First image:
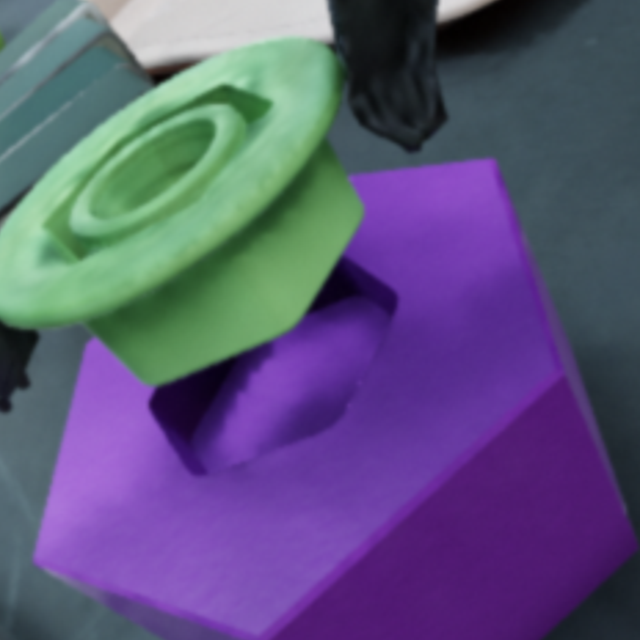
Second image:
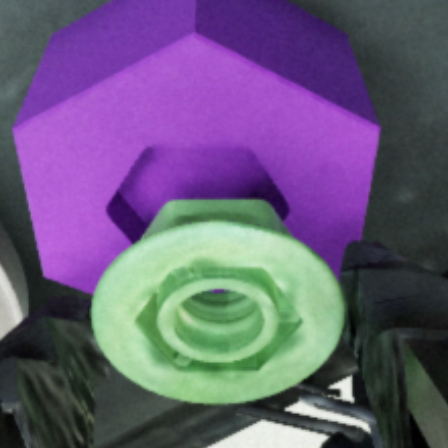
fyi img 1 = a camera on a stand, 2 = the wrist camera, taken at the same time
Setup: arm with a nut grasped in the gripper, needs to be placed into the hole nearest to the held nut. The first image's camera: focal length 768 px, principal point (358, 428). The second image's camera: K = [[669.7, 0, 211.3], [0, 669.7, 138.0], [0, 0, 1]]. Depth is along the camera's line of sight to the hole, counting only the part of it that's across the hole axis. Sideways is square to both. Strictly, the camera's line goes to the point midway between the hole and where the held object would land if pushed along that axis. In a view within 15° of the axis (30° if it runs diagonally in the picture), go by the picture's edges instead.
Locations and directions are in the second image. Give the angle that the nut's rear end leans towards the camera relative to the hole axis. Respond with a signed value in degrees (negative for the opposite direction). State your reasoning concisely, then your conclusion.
If it were straight, the nut would be seen about 46° from end-on
It's seen about 43° from end-on
Its rear end leans 46 - 43 = 3° closer to the camera, so its leading end points farther from the camera
Answer: +3
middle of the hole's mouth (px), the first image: (266, 353)
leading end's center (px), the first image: (234, 277)
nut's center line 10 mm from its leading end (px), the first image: (168, 190)
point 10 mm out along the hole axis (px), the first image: (210, 287)
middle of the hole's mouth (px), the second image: (197, 210)
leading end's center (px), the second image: (217, 260)
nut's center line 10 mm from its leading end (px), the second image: (218, 309)
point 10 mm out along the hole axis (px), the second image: (197, 254)
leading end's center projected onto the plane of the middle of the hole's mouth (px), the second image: (216, 214)
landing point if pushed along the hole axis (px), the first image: (291, 348)
